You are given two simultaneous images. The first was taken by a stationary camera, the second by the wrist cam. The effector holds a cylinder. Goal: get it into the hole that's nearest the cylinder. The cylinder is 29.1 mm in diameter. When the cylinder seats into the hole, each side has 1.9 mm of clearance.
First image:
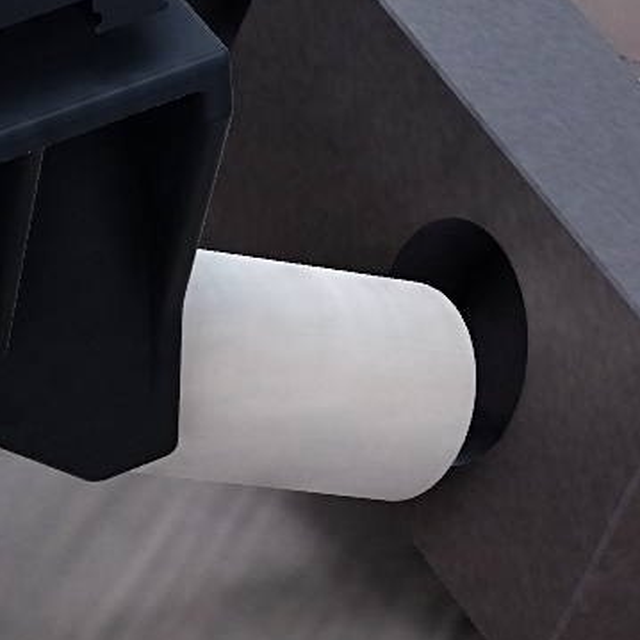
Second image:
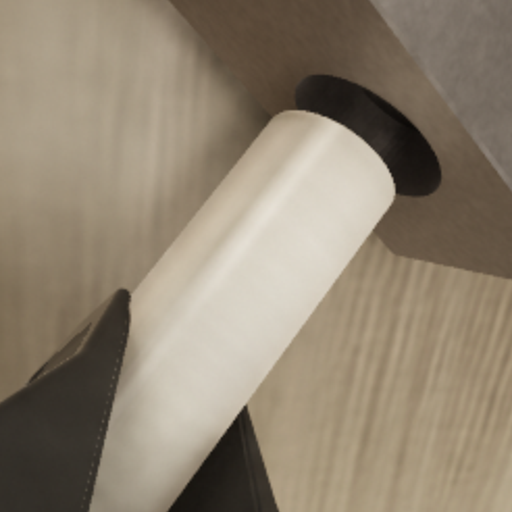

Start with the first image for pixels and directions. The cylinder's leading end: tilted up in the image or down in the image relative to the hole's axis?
down
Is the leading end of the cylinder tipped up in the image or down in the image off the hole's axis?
down
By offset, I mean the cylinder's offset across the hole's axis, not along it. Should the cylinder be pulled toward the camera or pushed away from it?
pulled
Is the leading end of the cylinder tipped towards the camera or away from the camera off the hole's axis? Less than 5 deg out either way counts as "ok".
ok
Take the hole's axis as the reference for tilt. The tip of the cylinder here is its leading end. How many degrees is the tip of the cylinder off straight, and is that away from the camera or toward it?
4°, away from the camera
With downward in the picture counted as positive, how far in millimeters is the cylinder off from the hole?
+7 mm
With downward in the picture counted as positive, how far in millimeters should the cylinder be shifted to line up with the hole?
-7 mm
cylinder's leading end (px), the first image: (402, 391)
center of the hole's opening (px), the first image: (450, 341)
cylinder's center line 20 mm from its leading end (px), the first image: (286, 376)
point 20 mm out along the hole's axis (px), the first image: (328, 341)
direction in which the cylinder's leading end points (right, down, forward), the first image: [0.74, 0.11, 0.66]
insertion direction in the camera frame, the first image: [0.79, 0.00, 0.61]
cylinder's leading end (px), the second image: (329, 163)
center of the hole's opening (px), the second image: (363, 138)
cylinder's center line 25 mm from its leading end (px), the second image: (256, 257)
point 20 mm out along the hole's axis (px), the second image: (297, 217)
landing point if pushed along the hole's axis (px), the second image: (345, 144)
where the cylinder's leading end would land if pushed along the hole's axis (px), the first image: (434, 391)
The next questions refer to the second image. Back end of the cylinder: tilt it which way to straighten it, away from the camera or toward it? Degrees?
Away from the camera, 7°
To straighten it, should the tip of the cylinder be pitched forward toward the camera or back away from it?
The tip should be pitched forward toward the camera.
